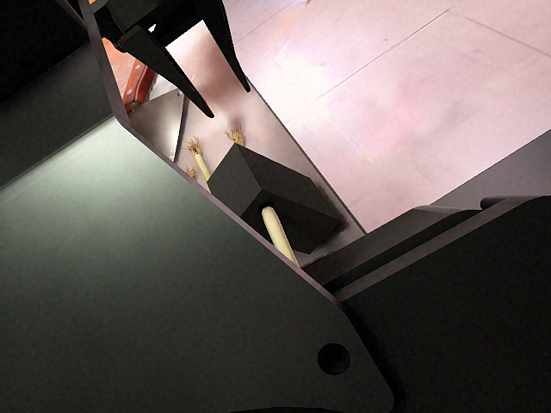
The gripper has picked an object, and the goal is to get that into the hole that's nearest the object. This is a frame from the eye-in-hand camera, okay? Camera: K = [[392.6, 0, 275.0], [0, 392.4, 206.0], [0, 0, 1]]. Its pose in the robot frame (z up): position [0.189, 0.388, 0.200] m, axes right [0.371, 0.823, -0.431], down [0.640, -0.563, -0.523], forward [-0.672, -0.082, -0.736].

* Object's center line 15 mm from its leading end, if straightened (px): (277, 229)
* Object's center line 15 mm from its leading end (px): (275, 230)
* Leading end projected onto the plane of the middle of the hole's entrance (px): (264, 205)

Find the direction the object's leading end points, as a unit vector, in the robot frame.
[-1.00, 0.07, -0.02]
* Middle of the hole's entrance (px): (266, 208)

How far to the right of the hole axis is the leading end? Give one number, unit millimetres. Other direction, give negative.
0

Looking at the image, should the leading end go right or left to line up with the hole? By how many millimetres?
0 mm

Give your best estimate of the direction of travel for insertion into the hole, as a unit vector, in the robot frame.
[-1.00, 0.00, 0.00]

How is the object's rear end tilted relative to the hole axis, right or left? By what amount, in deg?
4° left
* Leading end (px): (266, 208)
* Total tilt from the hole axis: 4°
